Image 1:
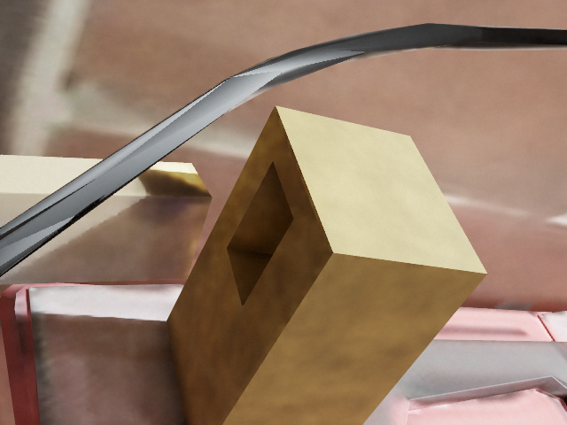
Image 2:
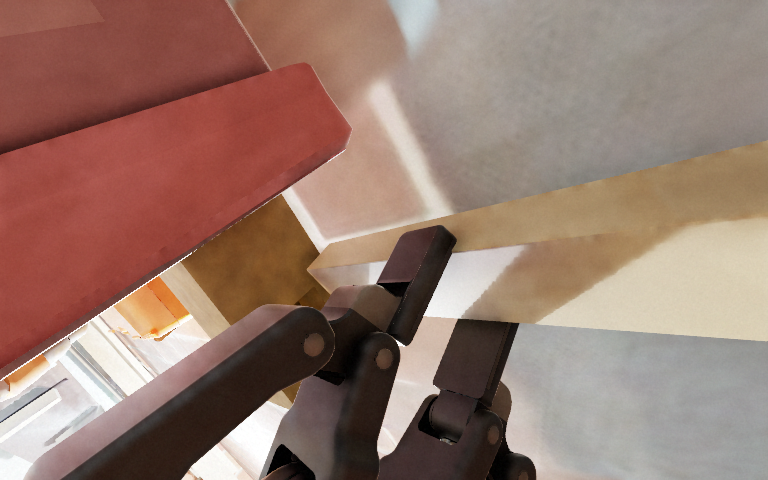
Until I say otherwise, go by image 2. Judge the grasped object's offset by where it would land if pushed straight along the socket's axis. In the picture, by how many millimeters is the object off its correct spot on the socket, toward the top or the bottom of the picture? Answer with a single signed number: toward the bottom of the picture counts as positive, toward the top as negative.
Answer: -27.6 mm
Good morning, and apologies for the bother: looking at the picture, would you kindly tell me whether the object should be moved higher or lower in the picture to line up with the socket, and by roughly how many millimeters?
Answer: Lower, by 27.6 mm
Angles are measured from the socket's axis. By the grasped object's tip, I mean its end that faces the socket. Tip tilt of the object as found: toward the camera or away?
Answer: As found, the tip is tilted 7.4° away from the camera.
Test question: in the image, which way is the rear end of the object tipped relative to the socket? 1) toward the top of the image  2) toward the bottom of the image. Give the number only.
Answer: 2
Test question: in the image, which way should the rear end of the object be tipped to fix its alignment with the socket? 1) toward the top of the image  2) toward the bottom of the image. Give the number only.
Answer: 1
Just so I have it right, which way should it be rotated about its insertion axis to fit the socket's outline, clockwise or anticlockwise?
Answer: Clockwise
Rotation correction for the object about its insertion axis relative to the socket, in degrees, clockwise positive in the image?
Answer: +9.5
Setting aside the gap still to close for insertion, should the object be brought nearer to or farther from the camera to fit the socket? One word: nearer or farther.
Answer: nearer
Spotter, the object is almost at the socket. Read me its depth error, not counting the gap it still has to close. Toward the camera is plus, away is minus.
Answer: -5.5 mm
